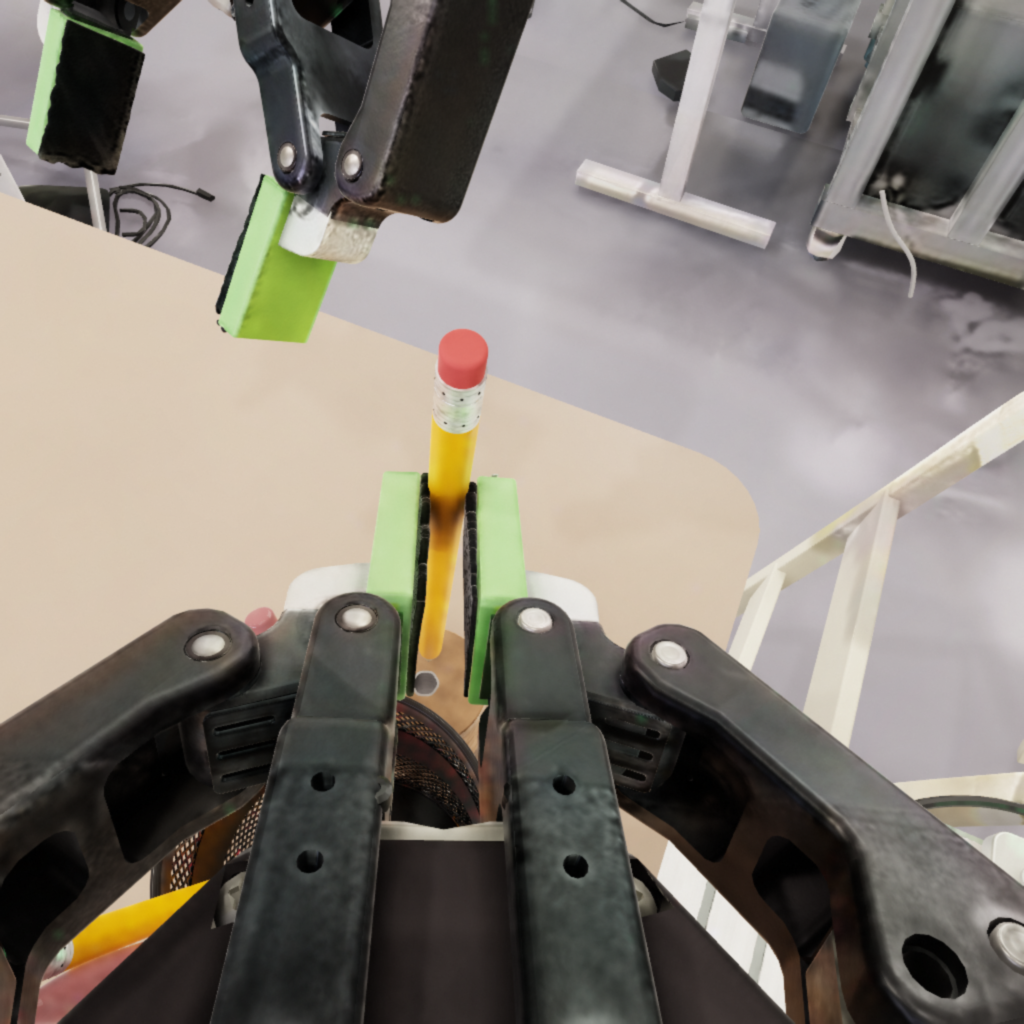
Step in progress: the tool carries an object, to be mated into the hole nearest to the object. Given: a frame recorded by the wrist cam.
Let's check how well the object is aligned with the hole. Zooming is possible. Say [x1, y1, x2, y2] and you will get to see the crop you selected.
[380, 600, 500, 720]
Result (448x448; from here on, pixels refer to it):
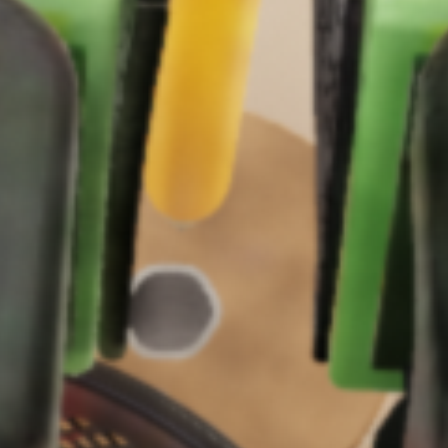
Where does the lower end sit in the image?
(181, 227)
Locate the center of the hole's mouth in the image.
(168, 311)
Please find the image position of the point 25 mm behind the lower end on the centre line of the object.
(189, 161)
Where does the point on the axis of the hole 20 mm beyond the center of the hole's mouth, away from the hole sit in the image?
(163, 228)
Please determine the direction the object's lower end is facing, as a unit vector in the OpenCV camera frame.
[-0.12, 0.40, 0.91]
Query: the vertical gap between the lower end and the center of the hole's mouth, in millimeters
3
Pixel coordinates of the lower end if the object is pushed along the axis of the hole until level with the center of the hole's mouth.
(182, 240)
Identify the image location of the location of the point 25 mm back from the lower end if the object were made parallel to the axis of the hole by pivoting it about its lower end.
(175, 115)
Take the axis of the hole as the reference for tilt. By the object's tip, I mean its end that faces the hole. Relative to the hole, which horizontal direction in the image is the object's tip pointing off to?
Left
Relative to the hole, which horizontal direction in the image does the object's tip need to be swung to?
Right
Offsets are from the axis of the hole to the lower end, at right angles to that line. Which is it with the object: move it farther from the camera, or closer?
Move it closer to the camera, 7 mm.
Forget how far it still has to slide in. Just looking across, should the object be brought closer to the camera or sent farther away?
closer
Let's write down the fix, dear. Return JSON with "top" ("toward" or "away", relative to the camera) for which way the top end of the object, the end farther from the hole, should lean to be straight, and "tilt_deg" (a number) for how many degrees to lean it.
{"top": "away", "tilt_deg": 9}
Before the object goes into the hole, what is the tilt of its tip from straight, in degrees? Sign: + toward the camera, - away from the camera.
-9°
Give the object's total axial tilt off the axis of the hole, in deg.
10
